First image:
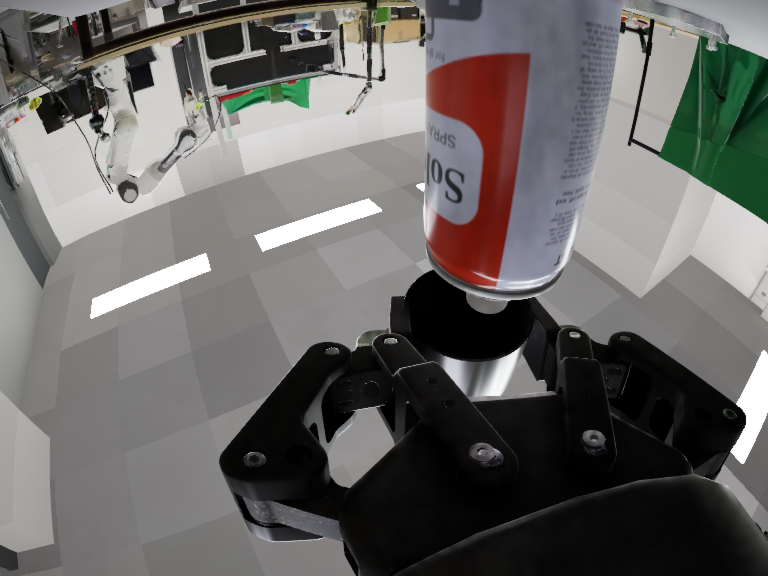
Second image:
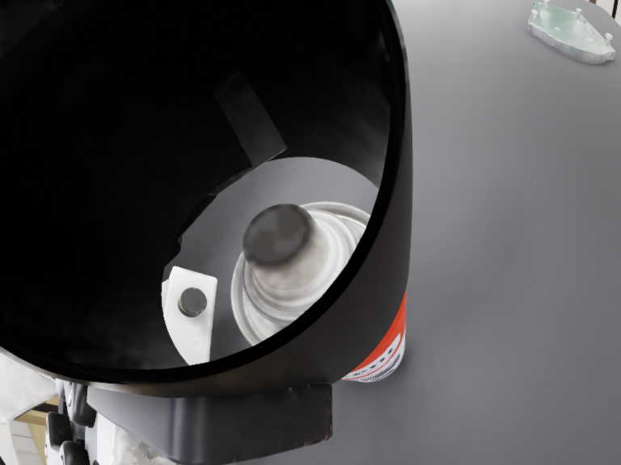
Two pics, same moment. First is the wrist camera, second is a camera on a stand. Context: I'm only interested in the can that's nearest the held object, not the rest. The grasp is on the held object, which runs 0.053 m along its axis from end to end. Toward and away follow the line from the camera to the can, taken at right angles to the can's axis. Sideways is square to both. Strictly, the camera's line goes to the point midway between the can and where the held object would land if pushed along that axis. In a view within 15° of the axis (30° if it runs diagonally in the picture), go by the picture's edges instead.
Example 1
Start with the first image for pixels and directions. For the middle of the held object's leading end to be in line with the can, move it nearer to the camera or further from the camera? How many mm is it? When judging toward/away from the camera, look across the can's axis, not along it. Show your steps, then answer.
The first image: leading end at (469, 306), can at (486, 300)
The second image: leading end at (265, 256), can at (275, 233)
Let g be the gap along the axis, d the offset away from the first image's camera, and s the offset to the right in the first image
s ≈ -6.3 mm
In the first image it looks 4.0 mm out along the axis: 0.74 g - 0.67 d - 0.02 s = 4.0
In the second image it looks -4.3 mm across the axis (right is positive): 0.95 d + 0.3 s = -4.3
Solving: g = 2.9 mm, d = -2.5 mm
=> 2.5 mm further
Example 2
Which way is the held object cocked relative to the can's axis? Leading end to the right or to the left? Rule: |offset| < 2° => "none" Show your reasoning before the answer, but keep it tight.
Leading end at (469, 306)
50 mm back along its center line: (455, 376)
If it were straight, that would be at (456, 379)
The difference has a component of 1.8 px to the left
At about 2.02 px/mm, that's 1.8 / 2.02 = 0.9 mm
Its rear end leans asin(0.9 / 50) = 1° that way, so its leading end points to the right
=> none
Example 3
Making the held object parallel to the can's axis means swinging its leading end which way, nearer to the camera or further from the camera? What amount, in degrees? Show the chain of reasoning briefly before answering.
Leading end at (469, 306)
50 mm back along its center line: (455, 376)
If it were straight, that would be at (456, 379)
The difference has a component of 2.6 px further from the camera
At about 1.64 px/mm, that's 2.6 / 1.64 = 1.6 mm
Its rear end leans asin(1.6 / 50) = 2° that way, so its leading end points nearer to the camera
=> 2° further
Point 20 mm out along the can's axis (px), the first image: (479, 333)
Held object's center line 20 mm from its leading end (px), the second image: (209, 193)
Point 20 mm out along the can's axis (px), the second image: (226, 171)
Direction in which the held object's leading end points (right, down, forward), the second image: [0.26, 0.49, 0.83]
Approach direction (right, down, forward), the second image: [0.30, 0.50, 0.82]
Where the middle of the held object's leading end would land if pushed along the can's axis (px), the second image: (271, 263)
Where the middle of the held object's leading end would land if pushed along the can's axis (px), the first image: (470, 301)
